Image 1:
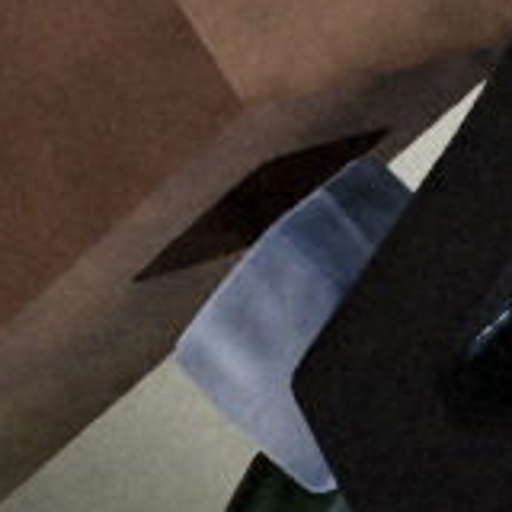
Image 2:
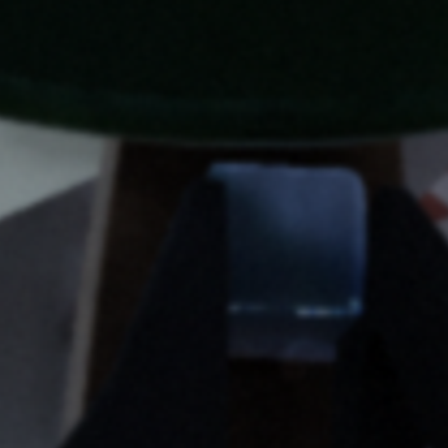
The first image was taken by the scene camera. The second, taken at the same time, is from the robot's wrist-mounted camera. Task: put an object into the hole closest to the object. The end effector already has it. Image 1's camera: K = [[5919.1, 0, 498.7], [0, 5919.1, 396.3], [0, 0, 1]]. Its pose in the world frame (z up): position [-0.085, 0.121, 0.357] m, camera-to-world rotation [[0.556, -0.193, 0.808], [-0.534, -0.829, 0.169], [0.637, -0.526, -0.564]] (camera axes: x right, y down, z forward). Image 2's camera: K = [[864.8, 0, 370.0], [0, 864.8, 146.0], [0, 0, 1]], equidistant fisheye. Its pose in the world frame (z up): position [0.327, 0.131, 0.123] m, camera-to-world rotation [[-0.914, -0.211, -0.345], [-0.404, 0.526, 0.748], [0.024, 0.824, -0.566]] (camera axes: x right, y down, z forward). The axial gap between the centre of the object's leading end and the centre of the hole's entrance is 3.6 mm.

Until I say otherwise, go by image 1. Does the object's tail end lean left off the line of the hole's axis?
no
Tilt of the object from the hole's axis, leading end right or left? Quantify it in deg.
12.5 degrees left
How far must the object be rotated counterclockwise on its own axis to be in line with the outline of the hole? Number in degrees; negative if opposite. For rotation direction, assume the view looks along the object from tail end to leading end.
-1.3
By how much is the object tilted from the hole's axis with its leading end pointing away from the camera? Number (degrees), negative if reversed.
-7.7
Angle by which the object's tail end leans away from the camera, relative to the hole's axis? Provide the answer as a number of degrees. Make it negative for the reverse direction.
+7.7
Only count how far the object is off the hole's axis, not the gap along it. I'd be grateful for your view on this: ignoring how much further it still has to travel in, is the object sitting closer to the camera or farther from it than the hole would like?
closer
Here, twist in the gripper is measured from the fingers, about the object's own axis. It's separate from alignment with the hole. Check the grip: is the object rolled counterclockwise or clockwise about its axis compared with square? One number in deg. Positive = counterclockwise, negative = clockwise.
+2.7
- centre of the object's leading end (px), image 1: [262, 247]
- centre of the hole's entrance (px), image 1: [262, 204]
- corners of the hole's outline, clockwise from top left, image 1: [120, 287], [263, 160], [401, 122], [260, 246]
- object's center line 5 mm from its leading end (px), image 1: [306, 290]
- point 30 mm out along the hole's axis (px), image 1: [455, 507]
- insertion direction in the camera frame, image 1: [-0.53, -0.83, 0.17]
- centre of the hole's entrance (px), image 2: [237, 298]
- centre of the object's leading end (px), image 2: [270, 291]
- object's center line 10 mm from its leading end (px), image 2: [277, 262]
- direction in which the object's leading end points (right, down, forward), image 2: [-0.18, 0.48, 0.86]
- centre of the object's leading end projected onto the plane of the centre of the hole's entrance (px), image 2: [261, 302]
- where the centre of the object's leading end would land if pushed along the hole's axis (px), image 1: [239, 210]
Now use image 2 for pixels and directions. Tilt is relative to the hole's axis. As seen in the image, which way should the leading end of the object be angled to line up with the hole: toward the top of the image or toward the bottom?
bottom
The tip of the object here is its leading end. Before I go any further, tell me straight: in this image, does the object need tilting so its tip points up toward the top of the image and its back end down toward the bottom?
No
